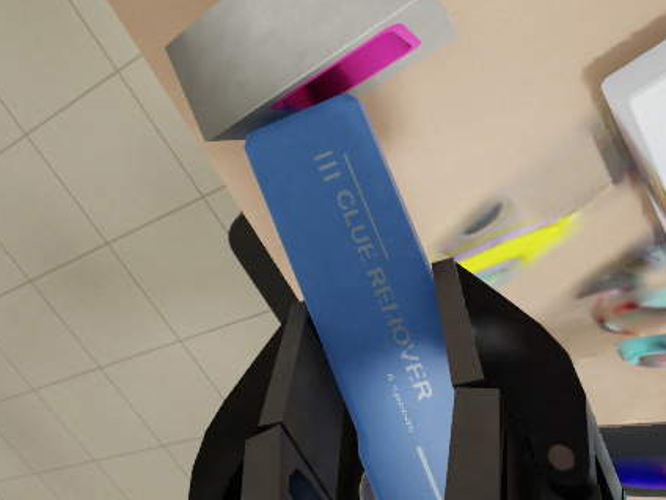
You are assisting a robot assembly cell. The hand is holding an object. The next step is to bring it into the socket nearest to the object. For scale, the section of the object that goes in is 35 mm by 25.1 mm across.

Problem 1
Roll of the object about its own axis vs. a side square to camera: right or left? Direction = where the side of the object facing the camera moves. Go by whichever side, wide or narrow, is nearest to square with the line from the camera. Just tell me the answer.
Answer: left
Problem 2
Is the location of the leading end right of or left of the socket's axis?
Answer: left
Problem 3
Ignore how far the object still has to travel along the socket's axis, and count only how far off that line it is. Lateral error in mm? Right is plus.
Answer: -17.5 mm
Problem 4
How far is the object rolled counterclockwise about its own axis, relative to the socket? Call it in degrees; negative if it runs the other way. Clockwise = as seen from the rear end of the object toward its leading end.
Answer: -13
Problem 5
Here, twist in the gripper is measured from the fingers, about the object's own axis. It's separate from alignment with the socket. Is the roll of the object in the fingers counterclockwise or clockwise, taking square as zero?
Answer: clockwise
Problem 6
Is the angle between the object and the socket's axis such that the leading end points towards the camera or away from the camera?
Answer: towards
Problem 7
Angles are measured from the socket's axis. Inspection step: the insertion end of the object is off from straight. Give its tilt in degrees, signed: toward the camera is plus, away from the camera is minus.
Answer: 10°
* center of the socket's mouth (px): (348, 74)
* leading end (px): (302, 113)
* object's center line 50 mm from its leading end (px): (366, 271)
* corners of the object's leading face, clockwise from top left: (240, 136), (349, 90), (356, 94), (264, 133)
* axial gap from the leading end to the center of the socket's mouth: 3.6 mm
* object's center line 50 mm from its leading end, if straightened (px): (380, 272)
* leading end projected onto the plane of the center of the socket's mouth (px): (297, 103)
